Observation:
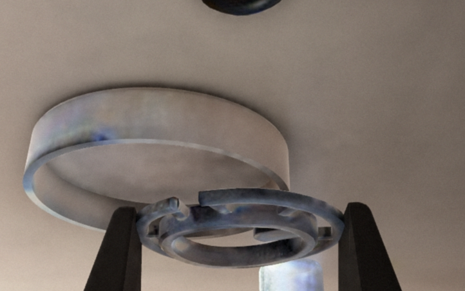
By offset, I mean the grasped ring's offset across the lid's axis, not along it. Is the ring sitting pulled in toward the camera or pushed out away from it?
Pushed out away from the camera, 3.0 mm.
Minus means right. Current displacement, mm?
-14.3 mm
